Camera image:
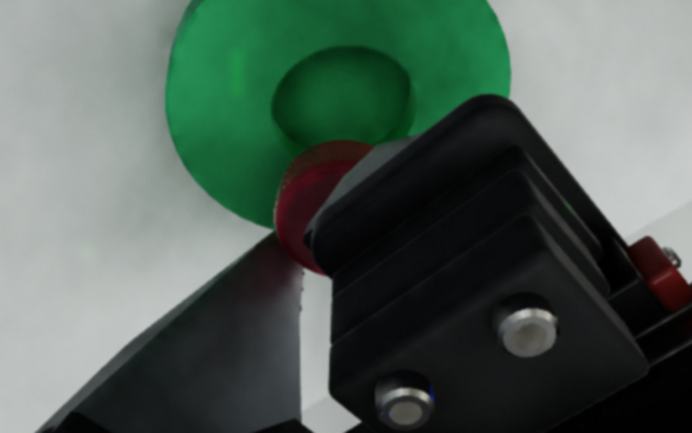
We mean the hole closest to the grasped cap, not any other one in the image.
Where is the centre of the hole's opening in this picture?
[344, 112]

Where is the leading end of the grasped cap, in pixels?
[343, 199]

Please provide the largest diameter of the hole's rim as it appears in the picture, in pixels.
148

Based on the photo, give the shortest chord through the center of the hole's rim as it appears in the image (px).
124

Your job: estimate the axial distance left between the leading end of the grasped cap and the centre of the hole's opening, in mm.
8

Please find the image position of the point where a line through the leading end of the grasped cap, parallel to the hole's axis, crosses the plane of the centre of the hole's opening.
[339, 179]

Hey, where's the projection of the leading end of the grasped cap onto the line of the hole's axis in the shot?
[349, 131]

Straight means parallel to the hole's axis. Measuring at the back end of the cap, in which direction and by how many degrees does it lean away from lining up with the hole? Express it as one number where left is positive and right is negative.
+7°

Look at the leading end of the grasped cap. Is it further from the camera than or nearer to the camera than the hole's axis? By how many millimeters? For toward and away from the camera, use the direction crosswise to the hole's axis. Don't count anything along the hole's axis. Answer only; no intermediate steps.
19 mm further

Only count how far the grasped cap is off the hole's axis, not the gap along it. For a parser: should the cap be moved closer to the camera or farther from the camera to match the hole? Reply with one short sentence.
It should be moved closer to the camera.

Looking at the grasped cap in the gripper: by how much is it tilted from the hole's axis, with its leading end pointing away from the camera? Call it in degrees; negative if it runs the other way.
13

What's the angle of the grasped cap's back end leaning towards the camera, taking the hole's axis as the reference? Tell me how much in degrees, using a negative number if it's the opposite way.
13
